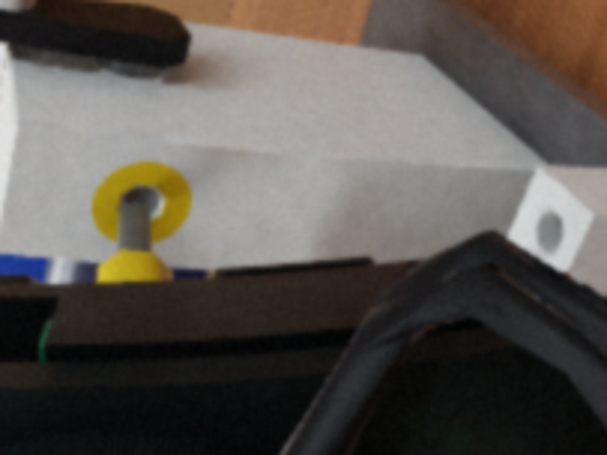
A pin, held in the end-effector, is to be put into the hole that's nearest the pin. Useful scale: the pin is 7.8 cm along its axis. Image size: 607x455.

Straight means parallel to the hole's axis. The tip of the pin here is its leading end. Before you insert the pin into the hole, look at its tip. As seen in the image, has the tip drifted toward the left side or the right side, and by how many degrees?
The right side, 8 degrees
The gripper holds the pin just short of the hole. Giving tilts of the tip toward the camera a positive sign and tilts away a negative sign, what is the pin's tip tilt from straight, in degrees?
-10°
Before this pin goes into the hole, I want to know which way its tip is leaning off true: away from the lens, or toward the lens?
Away from the lens
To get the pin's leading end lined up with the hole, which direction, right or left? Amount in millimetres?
right, 2 mm
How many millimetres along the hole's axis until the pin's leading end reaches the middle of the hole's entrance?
1 mm
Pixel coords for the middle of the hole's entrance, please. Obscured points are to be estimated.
(142, 205)
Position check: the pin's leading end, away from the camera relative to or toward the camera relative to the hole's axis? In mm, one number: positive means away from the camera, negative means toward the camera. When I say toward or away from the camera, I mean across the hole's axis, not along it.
-1
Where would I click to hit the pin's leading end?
(134, 208)
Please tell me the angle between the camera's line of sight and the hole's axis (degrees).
35°
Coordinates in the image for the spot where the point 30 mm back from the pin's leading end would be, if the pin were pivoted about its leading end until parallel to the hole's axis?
(157, 279)
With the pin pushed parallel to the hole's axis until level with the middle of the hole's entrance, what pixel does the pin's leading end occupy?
(134, 206)
